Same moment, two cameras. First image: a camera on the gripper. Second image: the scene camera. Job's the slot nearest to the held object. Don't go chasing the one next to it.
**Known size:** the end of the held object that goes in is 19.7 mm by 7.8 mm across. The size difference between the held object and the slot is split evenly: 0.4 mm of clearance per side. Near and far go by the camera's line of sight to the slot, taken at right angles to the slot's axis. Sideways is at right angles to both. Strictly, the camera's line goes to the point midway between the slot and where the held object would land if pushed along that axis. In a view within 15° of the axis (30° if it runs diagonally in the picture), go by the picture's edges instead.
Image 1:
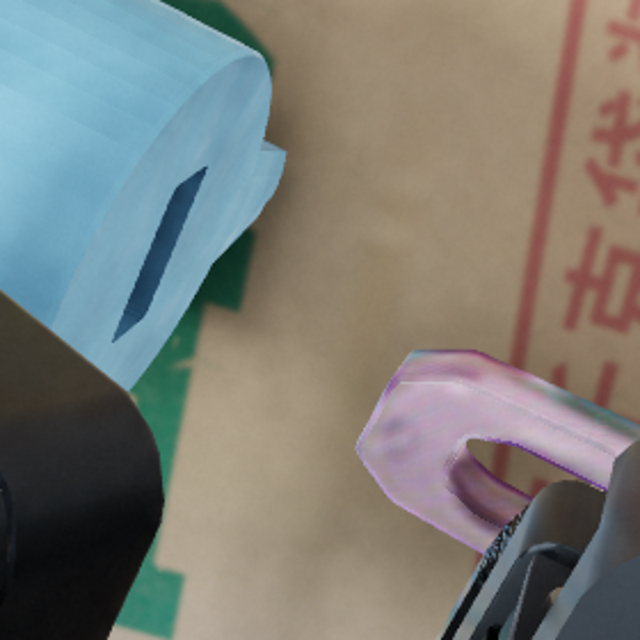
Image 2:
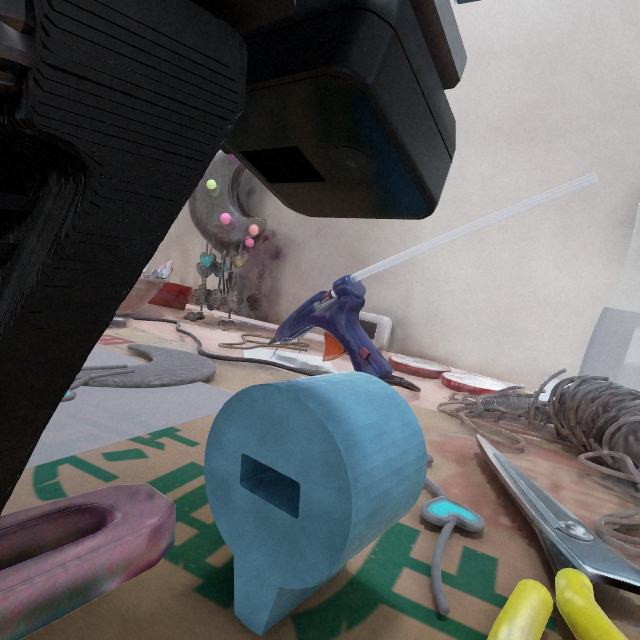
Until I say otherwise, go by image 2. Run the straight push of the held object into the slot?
Not yet. Swing the held object's back end 2° toward the camera, pivoting on its leading end. Shift the held object 3 mm down in the image and 1 mm toward the camera. Then slide it straight in.
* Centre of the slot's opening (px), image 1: (159, 254)
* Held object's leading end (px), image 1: (382, 398)
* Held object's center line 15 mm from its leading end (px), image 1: (504, 462)
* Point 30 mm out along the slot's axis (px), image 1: (413, 380)
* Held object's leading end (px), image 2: (162, 511)
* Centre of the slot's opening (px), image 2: (268, 484)
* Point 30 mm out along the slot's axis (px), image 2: (160, 530)
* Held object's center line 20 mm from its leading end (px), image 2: (49, 554)
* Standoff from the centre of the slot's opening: 28 mm
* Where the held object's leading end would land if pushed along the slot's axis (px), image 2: (261, 472)
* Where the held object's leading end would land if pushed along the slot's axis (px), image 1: (143, 280)
